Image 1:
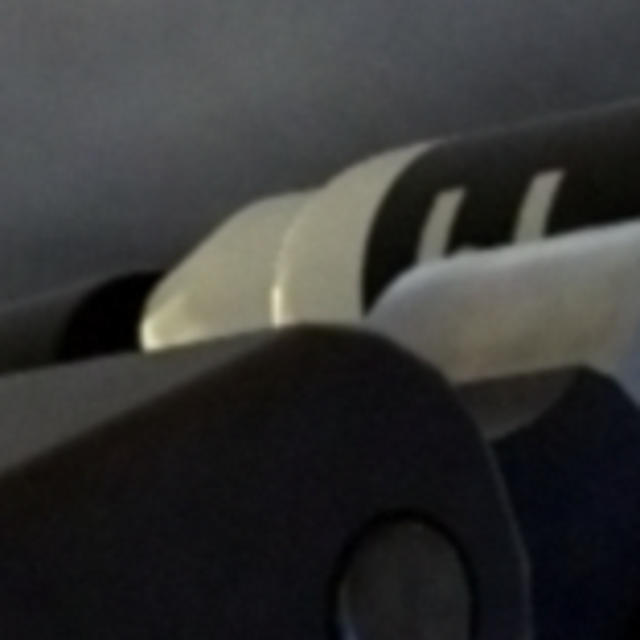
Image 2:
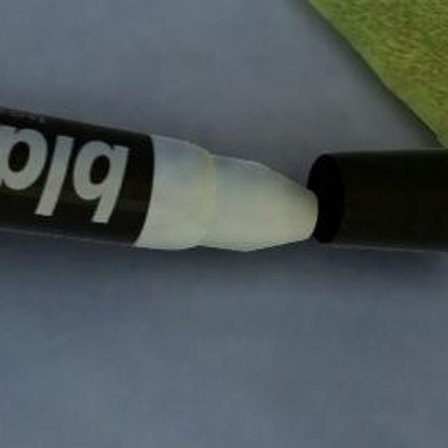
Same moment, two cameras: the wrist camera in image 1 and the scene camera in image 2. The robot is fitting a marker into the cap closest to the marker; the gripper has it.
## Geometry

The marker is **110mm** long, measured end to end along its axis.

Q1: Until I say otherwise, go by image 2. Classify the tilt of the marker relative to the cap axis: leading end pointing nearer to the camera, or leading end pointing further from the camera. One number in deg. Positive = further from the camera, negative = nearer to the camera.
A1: 0
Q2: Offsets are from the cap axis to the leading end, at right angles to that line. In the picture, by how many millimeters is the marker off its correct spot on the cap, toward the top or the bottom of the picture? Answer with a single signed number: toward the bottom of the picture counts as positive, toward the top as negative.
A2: +3 mm
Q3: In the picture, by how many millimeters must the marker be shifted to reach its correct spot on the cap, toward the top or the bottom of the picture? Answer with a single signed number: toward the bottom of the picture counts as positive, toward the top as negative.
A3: -3 mm
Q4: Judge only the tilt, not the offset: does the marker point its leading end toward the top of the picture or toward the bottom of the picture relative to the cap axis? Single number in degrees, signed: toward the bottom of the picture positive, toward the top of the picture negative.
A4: 8
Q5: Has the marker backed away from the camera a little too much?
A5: Yes
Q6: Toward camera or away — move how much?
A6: 2 mm toward the camera.
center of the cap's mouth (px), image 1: [159, 393]
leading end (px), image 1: [199, 334]
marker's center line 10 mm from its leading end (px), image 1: [293, 322]
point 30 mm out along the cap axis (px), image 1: [450, 284]
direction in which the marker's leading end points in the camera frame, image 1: [-0.61, 0.23, 0.76]
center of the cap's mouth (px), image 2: [325, 198]
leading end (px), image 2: [307, 215]
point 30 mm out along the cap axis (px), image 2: [145, 196]
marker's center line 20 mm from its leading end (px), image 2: [191, 197]
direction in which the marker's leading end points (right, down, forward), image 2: [0.92, 0.14, 0.37]
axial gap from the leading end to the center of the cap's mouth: 2 mm
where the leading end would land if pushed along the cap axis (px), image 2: [319, 215]
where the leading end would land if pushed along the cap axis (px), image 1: [178, 342]
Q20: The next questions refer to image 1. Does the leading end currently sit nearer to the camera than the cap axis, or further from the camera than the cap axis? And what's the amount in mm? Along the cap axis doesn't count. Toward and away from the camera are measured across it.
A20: 2 mm further
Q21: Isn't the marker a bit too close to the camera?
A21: No
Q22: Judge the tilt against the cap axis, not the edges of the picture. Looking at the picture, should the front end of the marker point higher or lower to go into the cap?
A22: lower
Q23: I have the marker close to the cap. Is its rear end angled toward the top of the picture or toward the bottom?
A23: Bottom
